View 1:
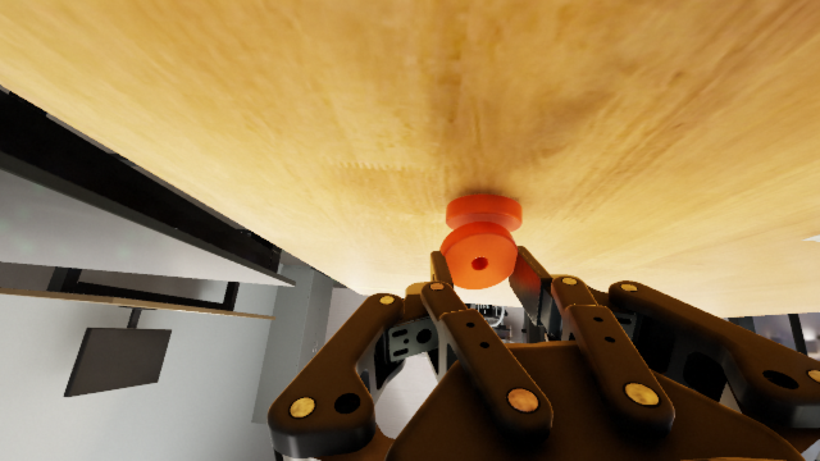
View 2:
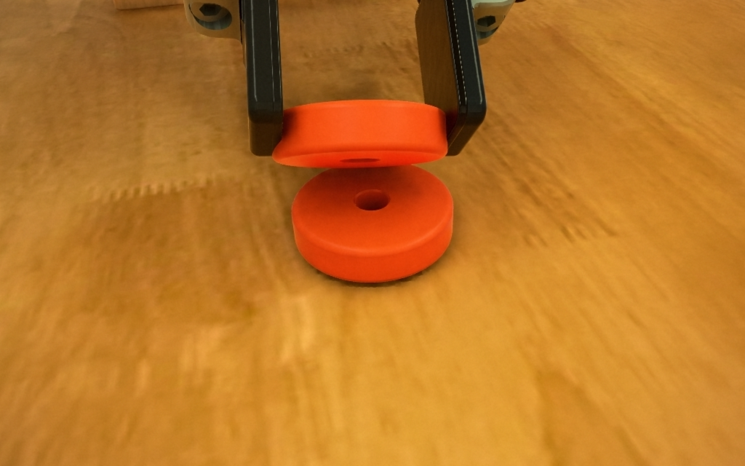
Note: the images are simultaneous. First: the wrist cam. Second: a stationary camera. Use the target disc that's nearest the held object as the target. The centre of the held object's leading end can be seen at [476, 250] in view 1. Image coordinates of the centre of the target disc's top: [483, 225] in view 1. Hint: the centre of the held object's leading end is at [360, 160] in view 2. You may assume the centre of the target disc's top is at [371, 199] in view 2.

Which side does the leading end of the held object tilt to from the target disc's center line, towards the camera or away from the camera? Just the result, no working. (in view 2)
towards

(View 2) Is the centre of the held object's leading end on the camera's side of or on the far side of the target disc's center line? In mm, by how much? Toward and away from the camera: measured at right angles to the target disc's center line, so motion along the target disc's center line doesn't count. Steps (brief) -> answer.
View 2: leading end at [360, 160], target disc at [371, 199]
View 1: leading end at [476, 250], target disc at [483, 225]
Let g be the gap along the axis, d the offset away from view 2's camera, and s the offset to the right in view 2
s ≈ -2.2 mm
In view 2 it looks 8.5 mm out along the axis: 0.82 g + 0.57 d + 0.01 s = 8.5
In view 1 it looks 12.6 mm out along the axis: 0.95 g - 0.3 d + 0.1 s = 12.6
Solving: g = 12.5 mm, d = -3.1 mm
So: 3.1 mm to the camera's side

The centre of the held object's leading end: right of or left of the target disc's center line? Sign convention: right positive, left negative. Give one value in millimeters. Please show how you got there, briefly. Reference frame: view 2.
Leading end at [360, 160], target disc at [371, 199]
Gap along the axis ≈ 12.5 mm
Pushed straight on, it lands at [363, 207]
Its miss has a component of 9.4 px left
Scale that way ≈ 4.35 px/mm
Offset = 9.4 / 4.35 = 2.2 mm
So: -2.2

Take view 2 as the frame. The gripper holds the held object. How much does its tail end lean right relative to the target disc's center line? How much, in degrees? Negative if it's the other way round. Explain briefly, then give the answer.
Leading end at [360, 160]
10 mm back along its center line: [358, 114]
If it were straight, that would be at [357, 118]
The difference has a component of 1.3 px right
At about 4.75 px/mm, that's 1.3 / 4.75 = 0.3 mm
Its tail end leans asin(0.3 / 10) = 2° that way, so its leading end points left
So: 2

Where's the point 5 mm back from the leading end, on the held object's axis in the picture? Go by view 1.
[478, 257]

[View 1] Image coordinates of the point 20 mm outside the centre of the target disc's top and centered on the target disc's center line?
[482, 264]

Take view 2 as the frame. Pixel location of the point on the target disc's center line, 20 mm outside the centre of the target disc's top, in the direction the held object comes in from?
[367, 122]

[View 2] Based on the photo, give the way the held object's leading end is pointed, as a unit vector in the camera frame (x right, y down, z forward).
[0.03, 1.00, 0.02]

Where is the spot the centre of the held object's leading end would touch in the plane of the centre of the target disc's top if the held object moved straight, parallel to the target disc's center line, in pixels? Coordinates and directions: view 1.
[476, 226]

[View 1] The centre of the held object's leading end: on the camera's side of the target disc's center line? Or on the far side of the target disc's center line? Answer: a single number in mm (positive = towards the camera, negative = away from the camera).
-2.2

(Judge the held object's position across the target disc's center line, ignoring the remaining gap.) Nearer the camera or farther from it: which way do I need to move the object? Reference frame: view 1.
Nearer the camera.
